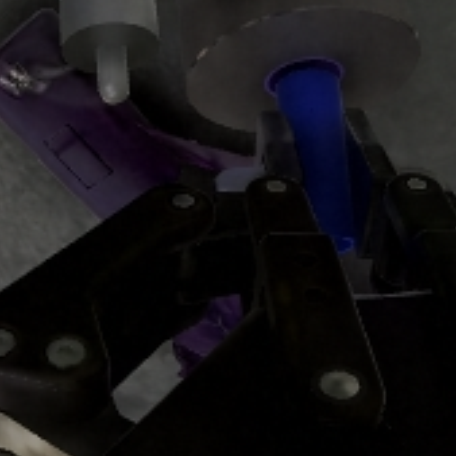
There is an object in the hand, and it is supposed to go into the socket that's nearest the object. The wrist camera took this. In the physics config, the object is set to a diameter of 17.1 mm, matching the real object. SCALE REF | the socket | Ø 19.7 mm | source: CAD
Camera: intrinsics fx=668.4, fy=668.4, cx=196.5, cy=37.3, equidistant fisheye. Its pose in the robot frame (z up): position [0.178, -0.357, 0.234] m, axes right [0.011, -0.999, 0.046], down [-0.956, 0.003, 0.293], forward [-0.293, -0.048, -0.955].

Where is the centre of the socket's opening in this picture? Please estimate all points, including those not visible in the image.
[304, 79]
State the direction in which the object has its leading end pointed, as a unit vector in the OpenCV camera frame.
[-0.01, -0.80, 0.60]
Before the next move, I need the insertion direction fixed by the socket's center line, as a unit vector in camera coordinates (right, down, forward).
[-0.09, -0.82, 0.56]
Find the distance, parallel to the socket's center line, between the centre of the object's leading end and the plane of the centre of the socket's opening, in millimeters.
2.3 mm
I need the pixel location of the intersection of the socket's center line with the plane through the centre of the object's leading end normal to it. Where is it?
[305, 86]
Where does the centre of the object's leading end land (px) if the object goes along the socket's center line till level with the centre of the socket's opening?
[306, 78]
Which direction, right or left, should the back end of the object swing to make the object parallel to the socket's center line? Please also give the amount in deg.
4 deg right
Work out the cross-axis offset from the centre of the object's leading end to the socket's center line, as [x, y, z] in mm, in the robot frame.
[-0.2, 0.4, -0.1]
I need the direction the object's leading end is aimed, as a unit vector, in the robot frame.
[0.59, -0.03, -0.81]
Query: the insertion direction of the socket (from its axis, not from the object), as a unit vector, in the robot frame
[0.62, 0.06, -0.78]
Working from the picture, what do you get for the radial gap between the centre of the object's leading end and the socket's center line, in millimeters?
0.4
